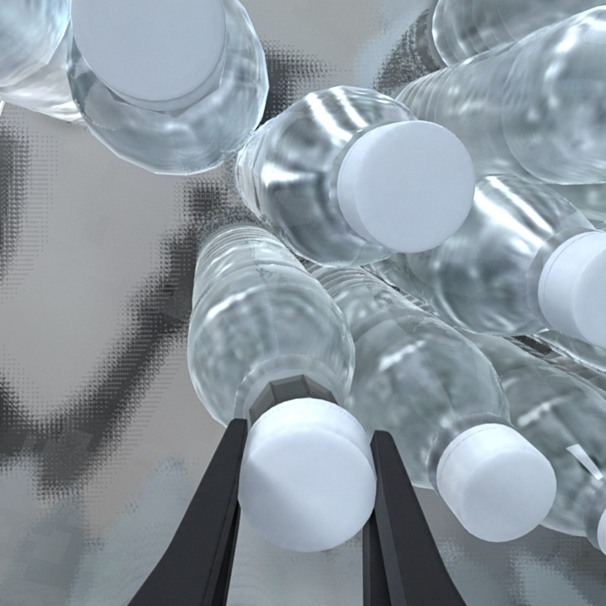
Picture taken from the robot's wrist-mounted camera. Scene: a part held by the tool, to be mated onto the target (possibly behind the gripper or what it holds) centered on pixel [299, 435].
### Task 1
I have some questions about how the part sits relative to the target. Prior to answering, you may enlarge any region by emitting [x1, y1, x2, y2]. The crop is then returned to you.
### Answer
[220, 370, 400, 550]
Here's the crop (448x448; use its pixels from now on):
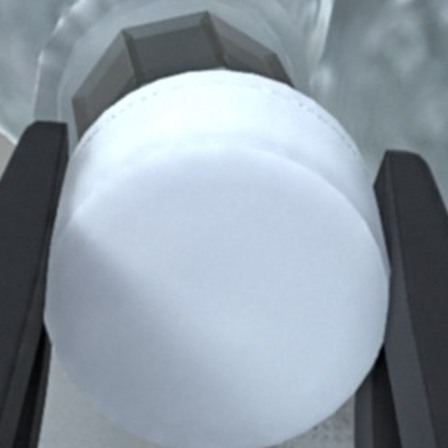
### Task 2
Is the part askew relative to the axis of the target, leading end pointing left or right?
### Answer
right
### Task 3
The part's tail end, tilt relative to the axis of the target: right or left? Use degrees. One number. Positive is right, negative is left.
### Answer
-9
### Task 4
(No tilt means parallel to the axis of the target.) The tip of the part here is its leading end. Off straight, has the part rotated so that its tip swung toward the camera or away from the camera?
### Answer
Away from the camera
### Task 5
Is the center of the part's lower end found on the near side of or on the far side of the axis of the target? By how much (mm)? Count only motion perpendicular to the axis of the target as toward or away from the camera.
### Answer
far side, 0.6 mm
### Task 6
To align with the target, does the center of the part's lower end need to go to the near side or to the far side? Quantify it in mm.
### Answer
near side, 0.6 mm
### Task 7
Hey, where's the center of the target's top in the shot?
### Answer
(198, 163)
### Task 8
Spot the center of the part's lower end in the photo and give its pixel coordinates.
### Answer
(216, 216)
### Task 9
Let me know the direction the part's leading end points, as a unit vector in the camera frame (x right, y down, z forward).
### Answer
[0.01, -0.21, 0.98]
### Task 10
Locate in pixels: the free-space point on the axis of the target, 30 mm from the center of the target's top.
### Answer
(265, 359)
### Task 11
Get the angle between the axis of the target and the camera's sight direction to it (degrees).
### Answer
30°
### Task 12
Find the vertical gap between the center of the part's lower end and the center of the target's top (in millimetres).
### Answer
8.8 mm
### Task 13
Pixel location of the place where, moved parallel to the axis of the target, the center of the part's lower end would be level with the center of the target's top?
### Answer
(200, 168)
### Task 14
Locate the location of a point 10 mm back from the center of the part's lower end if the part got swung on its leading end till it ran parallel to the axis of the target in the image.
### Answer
(238, 280)
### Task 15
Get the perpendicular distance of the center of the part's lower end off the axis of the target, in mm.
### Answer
0.6 mm
